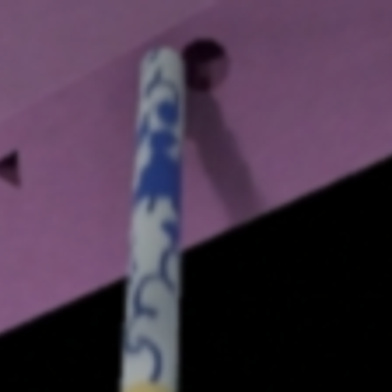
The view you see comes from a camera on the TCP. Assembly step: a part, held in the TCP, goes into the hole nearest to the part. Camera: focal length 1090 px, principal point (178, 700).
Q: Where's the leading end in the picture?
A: (163, 67)
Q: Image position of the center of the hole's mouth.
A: (203, 65)
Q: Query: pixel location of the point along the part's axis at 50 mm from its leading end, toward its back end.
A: (154, 272)
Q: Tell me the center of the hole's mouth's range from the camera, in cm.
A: 21.3 cm
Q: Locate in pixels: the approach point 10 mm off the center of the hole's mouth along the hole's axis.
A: (204, 99)
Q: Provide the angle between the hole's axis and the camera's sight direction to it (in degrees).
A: 29°
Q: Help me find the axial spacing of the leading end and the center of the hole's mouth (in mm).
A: 7 mm
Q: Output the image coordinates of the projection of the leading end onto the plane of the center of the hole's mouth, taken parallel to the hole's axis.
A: (163, 44)
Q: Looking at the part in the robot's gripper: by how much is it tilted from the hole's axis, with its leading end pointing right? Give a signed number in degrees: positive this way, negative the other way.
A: 1
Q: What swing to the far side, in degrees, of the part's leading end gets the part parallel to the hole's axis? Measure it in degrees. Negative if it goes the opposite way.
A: 1
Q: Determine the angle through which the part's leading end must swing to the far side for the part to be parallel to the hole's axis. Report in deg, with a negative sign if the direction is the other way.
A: 1
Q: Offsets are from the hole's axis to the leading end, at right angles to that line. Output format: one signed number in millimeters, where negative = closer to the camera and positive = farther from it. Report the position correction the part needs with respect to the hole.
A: 4
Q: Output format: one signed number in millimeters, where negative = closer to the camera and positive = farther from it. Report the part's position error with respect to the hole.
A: -4
